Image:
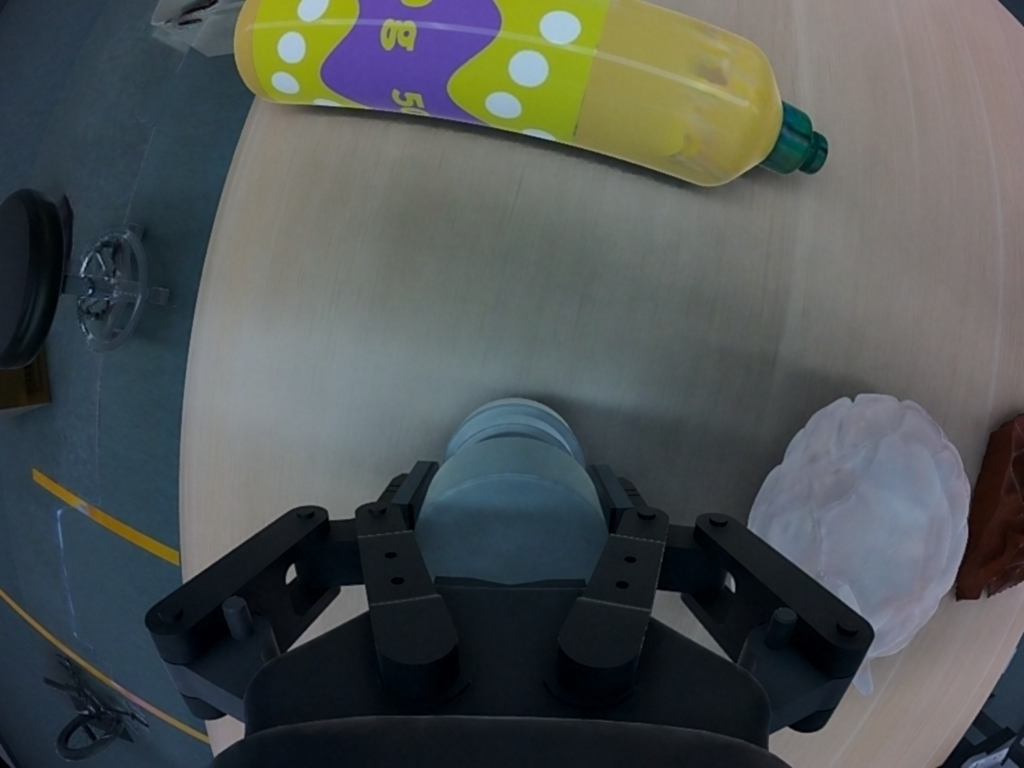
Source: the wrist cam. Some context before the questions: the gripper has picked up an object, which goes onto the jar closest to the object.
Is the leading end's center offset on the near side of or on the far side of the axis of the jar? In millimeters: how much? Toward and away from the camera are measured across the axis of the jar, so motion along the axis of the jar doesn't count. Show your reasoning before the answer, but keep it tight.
Leading end at x=511, y=516, jar at x=512, y=491
Gap along the axis ≈ 6.8 mm
Pushed straight on, it lands at x=512, y=508
Its miss has a component of 17.8 px to the far side
Scale that way ≈ 2.95 px/mm
Offset = 17.8 / 2.95 = 6.0 mm
Answer: Far side, 6.0 mm

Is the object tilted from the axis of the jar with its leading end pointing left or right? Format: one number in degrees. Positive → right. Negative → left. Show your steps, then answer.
Leading end at x=511, y=516
20 mm back along its center line: x=510, y=556
If it were straight, that would be at x=510, y=542
The difference has a component of 1.4 px right
At about 3.77 px/mm, that's 1.4 / 3.77 = 0.4 mm
Its rear end leans asin(0.4 / 20) = 1° that way, so its leading end points left
Answer: -1

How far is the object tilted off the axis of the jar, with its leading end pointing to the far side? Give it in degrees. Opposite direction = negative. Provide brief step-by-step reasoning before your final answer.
If it were straight, the object would be seen about 21° from end-on
It's seen about 33° from end-on
Its rear end leans 33 - 21 = 12° to the far side, so its leading end points to the near side
Answer: -12

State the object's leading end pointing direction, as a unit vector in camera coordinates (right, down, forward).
[0.01, -0.29, 0.96]

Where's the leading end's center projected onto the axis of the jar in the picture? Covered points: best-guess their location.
x=512, y=497
